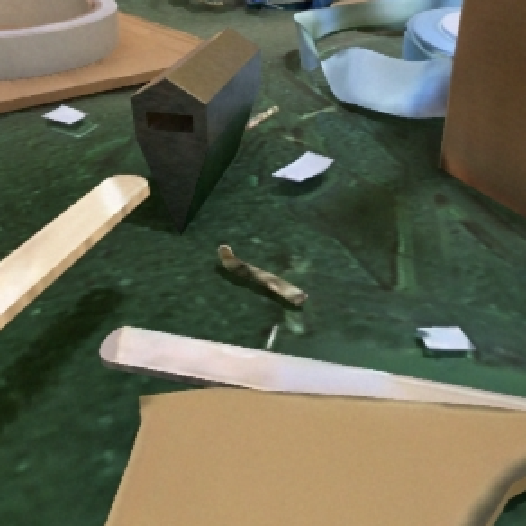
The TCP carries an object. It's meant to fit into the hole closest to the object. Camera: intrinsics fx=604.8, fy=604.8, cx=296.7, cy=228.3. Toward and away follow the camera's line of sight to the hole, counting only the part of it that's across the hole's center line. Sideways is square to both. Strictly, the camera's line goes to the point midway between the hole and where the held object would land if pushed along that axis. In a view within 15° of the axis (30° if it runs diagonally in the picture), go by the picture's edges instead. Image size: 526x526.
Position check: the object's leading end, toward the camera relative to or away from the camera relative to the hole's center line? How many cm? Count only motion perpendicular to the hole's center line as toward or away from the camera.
toward, 0.41 cm

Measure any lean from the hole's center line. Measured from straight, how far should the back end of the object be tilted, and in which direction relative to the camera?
8°, toward the camera

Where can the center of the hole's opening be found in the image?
x=169, y=122

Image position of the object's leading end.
x=135, y=179

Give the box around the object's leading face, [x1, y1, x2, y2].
[118, 172, 153, 187]

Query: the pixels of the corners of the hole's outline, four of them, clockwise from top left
x=145, y=111, x=192, y=115, x=193, y=133, x=147, y=128

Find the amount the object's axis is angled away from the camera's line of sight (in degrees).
46°

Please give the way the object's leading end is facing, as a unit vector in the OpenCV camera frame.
[0.35, -0.52, 0.77]

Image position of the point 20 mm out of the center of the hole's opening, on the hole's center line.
x=133, y=157

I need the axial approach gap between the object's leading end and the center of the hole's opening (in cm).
3.06 cm

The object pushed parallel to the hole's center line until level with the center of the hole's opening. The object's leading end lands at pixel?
x=191, y=122
